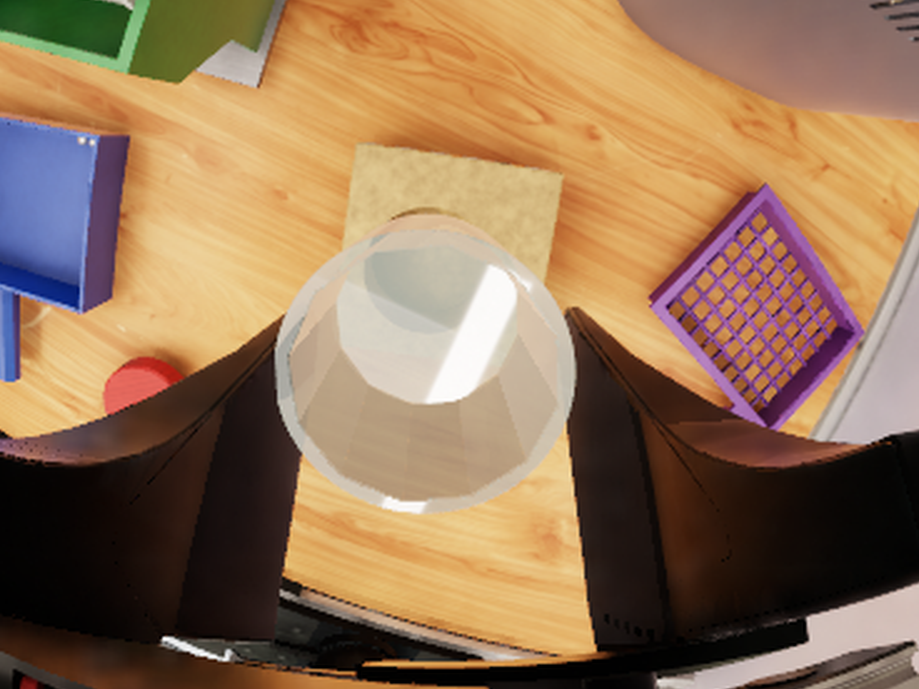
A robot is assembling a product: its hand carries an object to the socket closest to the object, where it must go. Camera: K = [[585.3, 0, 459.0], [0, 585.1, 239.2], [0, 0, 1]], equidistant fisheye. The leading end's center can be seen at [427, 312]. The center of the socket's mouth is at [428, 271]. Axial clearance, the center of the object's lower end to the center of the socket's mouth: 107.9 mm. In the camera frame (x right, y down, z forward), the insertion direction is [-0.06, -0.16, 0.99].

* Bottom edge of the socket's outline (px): [429, 333]
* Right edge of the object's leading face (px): [525, 310]
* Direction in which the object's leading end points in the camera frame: [-0.04, -0.09, 1.00]
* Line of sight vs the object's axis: 12°
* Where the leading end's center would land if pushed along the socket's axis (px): [427, 248]
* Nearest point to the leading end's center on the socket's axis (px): [429, 347]
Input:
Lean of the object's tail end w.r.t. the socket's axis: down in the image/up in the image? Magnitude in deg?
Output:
Up, 4°
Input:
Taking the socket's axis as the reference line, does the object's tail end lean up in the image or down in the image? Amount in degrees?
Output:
Up, 4°
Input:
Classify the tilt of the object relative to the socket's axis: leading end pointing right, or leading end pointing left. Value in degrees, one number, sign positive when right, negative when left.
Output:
1
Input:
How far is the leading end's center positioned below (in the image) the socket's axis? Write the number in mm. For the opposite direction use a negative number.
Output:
-11
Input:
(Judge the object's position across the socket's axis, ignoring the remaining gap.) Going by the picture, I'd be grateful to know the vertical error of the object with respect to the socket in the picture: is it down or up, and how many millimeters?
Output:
Up, 11 mm
